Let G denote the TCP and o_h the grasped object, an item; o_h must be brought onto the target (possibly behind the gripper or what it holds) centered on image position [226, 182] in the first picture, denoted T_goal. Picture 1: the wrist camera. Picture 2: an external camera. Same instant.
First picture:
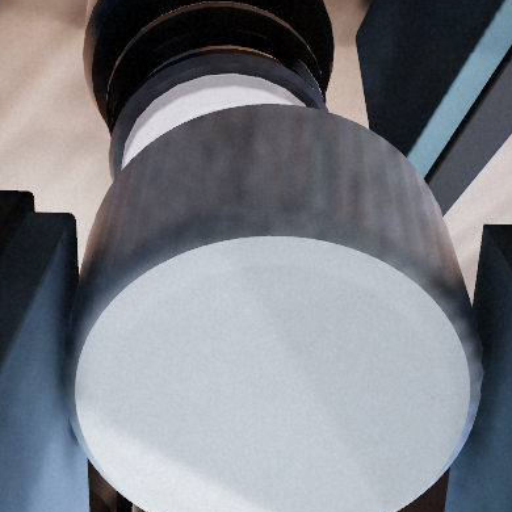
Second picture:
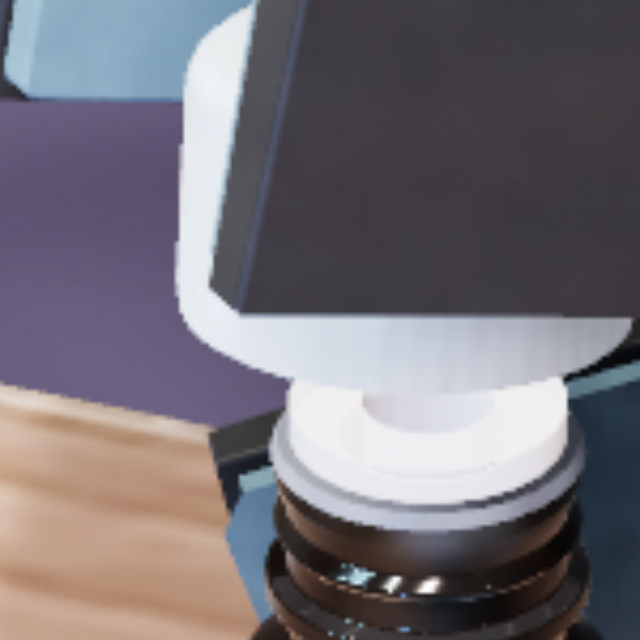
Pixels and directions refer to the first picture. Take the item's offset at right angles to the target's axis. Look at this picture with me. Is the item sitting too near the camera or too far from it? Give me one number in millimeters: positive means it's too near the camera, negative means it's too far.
-3.1 mm

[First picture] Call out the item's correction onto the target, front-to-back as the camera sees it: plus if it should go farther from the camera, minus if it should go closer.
-3.1 mm

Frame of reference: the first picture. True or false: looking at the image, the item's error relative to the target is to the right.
True

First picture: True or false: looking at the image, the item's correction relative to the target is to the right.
False

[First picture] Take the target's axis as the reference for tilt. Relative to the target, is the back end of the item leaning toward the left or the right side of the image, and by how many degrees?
Toward the left side, 5 degrees

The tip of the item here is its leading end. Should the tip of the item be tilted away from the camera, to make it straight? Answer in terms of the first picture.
No

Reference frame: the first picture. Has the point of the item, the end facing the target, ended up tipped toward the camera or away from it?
Away from it
